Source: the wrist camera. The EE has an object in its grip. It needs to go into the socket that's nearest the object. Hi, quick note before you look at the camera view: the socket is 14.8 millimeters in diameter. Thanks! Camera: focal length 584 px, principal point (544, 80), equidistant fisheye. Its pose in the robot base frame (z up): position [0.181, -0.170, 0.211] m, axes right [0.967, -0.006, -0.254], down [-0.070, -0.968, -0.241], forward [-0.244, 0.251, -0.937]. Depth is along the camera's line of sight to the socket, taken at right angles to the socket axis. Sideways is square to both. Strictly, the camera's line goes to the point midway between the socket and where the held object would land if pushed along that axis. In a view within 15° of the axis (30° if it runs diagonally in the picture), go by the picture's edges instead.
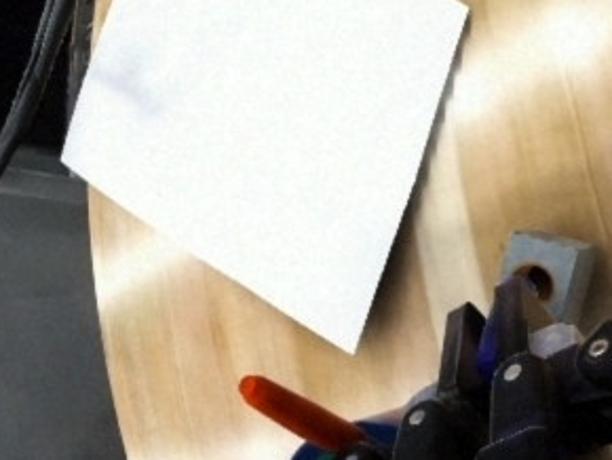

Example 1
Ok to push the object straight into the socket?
Not yet. Swing the object's rear end 22° toward the top of the picture and 3° away from the viewer, pivoting on its leading end. Then slide it straight in.

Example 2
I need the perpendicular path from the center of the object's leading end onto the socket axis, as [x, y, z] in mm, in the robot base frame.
[-0.1, 0.6, 0.0]

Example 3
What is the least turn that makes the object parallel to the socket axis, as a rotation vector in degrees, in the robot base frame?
[-19, -11, 0]

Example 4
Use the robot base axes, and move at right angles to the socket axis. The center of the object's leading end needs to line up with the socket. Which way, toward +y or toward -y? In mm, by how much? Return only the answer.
+y, 0.6 mm

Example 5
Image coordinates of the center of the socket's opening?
(530, 286)

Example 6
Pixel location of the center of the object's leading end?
(516, 293)

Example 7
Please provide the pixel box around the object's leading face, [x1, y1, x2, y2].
[496, 274, 537, 310]

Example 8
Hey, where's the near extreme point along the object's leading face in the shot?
(535, 286)

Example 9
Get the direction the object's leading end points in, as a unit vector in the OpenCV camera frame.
[0.06, -0.08, 0.99]

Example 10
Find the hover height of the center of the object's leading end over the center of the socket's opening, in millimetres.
15.8 mm

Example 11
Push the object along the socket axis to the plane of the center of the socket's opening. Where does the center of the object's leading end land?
(531, 288)

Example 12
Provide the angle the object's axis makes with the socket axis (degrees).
22°

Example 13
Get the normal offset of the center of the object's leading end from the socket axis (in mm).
0.6 mm
